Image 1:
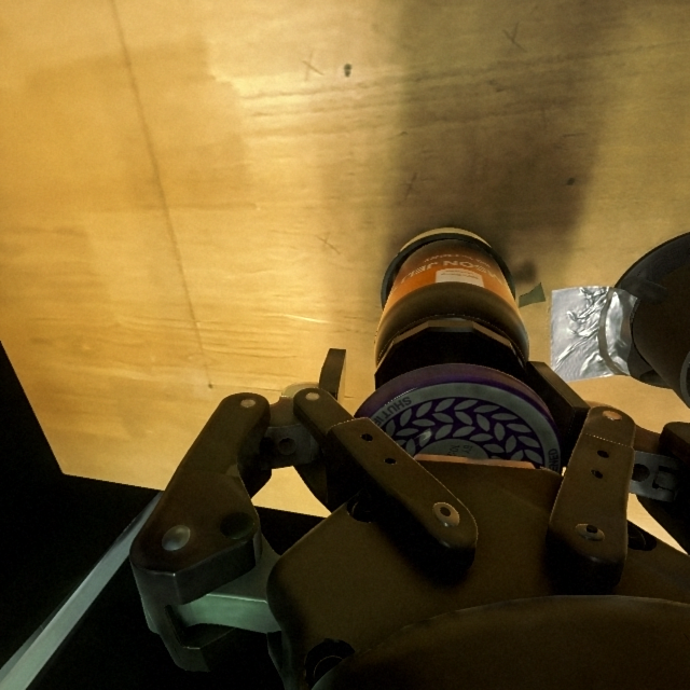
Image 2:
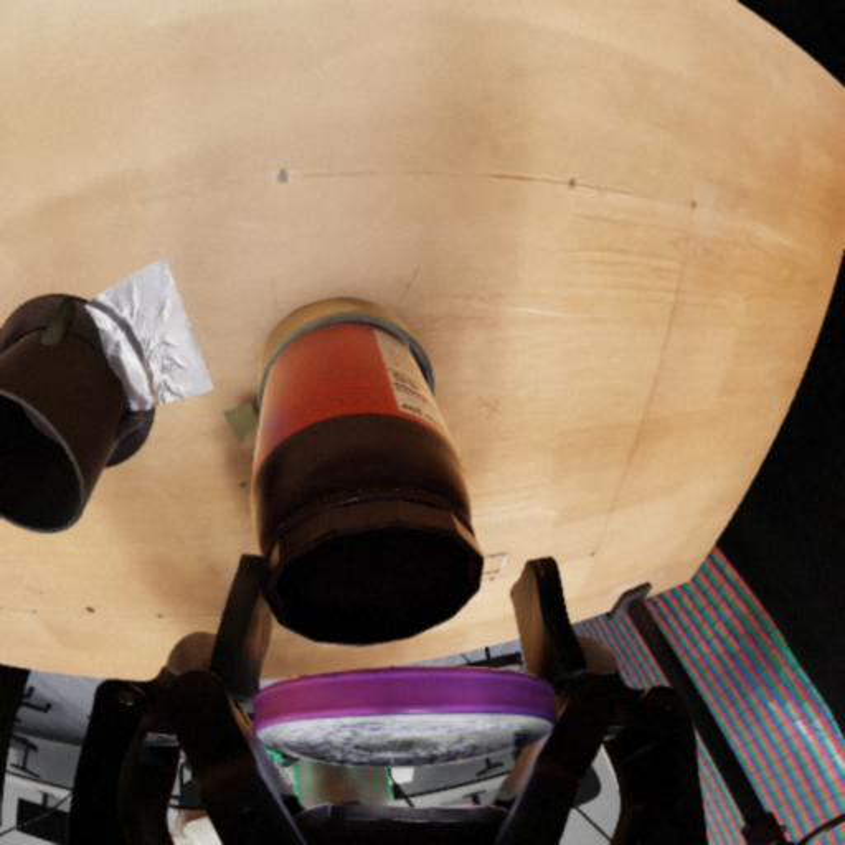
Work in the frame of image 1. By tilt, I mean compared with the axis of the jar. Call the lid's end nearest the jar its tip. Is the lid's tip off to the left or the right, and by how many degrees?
The left, 9°

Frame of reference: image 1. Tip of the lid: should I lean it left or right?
Right.

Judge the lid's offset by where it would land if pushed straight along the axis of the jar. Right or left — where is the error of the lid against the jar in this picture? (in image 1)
Left

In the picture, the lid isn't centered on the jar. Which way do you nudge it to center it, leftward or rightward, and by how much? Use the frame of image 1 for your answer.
Rightward, 1 mm

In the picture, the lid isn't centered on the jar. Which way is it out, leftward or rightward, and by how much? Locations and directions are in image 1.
Leftward, 1 mm
